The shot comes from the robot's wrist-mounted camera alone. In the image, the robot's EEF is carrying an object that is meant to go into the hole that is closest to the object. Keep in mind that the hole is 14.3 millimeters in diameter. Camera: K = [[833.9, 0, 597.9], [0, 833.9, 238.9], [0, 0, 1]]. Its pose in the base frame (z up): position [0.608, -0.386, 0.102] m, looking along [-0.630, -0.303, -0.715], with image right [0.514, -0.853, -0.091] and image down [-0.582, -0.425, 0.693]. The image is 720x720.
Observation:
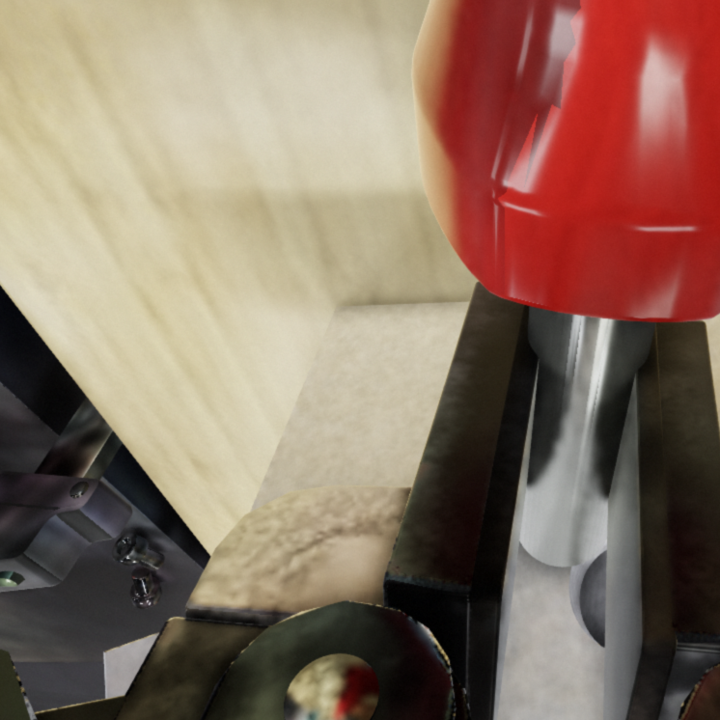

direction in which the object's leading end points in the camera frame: [-0.10, 0.72, 0.68]

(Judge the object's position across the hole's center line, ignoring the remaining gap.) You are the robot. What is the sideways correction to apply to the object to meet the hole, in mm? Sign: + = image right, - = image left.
+7.8 mm

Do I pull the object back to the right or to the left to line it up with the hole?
right
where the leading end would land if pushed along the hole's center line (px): (564, 527)
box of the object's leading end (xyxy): [515, 481, 608, 569]

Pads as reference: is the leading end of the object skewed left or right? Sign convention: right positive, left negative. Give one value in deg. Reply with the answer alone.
1

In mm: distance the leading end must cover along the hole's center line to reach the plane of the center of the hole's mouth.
Hard to tell from nearly end-on: probably 0 to 10 mm. A look from the side would help.

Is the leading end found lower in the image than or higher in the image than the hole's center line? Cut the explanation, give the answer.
higher

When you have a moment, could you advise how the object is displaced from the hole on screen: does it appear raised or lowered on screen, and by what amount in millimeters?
Raised, 6.6 mm

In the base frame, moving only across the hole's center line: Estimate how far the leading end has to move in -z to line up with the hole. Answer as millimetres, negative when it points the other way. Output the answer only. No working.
-5.6
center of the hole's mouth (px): (630, 585)

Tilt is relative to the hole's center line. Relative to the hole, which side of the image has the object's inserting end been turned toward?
Left

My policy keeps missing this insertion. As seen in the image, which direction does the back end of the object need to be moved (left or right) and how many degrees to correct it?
Left, 8 degrees
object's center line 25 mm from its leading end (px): (580, 396)

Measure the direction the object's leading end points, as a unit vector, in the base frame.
[-0.90, -0.43, 0.02]
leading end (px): (562, 523)

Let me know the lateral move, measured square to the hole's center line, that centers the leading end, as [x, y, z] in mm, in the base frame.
[2.9, -8.0, 5.6]

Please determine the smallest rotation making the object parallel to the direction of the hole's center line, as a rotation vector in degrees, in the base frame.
[9, -18, 7]

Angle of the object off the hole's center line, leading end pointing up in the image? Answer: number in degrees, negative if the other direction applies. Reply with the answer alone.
-19

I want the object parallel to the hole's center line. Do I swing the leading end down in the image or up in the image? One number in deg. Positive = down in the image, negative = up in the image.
-19
